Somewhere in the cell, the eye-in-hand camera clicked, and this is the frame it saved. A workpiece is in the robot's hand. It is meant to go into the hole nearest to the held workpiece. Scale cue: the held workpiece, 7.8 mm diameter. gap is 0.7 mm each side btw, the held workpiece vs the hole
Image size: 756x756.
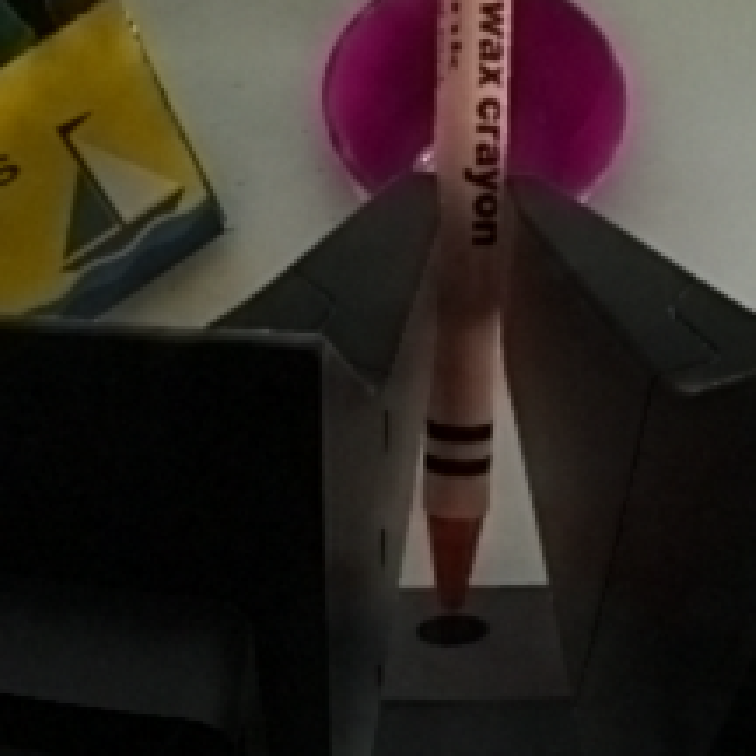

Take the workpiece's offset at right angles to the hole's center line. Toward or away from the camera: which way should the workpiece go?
Away from the camera
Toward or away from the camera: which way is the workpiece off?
Toward the camera
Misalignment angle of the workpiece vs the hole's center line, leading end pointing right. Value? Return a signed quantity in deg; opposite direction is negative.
-5
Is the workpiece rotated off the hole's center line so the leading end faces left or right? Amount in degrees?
5° left
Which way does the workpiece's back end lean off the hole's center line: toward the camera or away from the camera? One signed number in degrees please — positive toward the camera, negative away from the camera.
1
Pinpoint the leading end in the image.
(451, 606)
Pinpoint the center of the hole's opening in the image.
(452, 629)
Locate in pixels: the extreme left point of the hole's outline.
(416, 631)
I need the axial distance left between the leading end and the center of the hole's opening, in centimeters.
0.52
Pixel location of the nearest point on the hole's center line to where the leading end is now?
(450, 593)
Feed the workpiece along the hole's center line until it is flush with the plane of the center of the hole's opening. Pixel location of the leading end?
(453, 643)
